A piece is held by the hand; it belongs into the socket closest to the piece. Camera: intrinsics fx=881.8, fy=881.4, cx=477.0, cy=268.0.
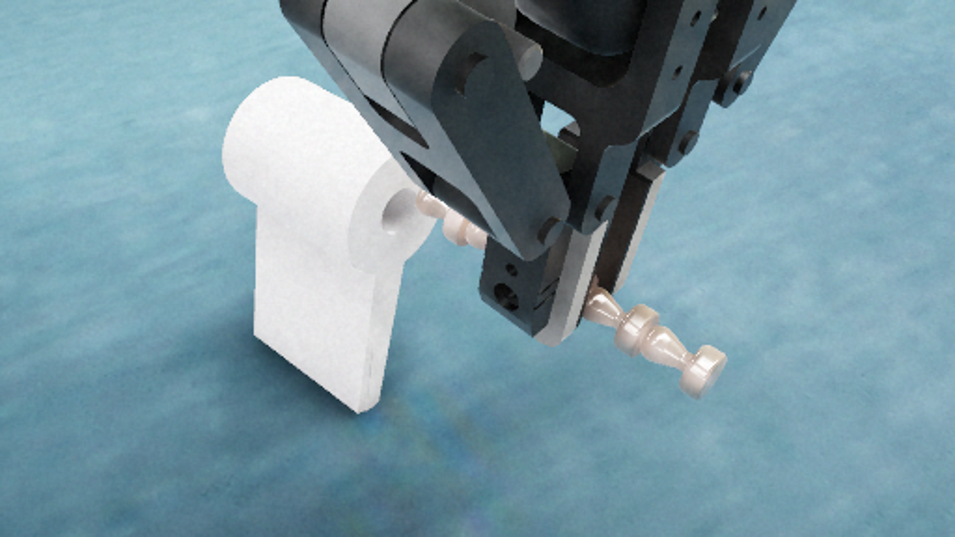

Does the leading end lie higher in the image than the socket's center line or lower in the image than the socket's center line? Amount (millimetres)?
6.0 mm higher
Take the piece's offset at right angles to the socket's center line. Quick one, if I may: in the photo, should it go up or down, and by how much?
Down, 6.0 mm
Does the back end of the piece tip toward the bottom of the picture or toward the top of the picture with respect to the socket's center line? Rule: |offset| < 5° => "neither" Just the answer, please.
neither
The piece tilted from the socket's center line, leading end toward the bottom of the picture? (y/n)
no
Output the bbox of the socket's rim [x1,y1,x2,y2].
[381, 187, 417, 234]
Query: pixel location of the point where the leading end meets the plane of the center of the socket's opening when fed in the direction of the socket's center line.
[418, 193]
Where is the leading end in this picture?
[422, 195]
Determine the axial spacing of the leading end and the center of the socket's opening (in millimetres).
1.2
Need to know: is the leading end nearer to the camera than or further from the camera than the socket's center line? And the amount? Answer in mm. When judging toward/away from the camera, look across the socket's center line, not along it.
3.1 mm further
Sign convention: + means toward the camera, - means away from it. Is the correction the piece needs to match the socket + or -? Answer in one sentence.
The correction is +.
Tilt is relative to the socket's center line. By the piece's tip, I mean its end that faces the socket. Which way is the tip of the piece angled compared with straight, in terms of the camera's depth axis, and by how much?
Toward the camera, 2°
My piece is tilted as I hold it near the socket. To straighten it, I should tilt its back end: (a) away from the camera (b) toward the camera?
b
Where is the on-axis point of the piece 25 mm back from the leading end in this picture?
[502, 245]
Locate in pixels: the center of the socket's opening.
[399, 211]
